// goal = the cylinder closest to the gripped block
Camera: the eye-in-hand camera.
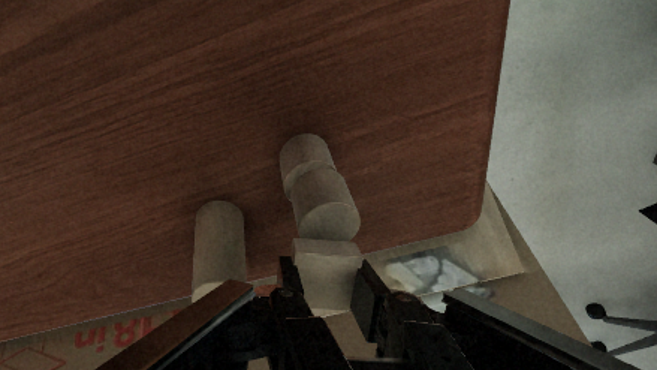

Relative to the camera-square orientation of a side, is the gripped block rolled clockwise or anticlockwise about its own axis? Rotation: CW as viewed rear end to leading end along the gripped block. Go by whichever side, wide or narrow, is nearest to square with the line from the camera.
Clockwise
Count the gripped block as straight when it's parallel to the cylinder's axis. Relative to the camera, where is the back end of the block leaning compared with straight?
Toward the camera
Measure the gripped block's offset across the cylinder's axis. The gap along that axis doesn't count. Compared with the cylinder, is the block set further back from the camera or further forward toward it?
Further back
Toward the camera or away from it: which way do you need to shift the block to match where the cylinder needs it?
Toward
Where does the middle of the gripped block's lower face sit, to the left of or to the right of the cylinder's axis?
Left
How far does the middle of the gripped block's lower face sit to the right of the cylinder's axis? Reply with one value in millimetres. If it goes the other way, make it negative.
-9
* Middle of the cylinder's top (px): (329, 228)
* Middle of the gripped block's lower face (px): (319, 266)
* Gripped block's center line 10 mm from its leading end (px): (322, 277)
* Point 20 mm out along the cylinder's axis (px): (338, 258)
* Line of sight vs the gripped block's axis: 33°
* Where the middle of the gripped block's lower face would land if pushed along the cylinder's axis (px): (316, 255)
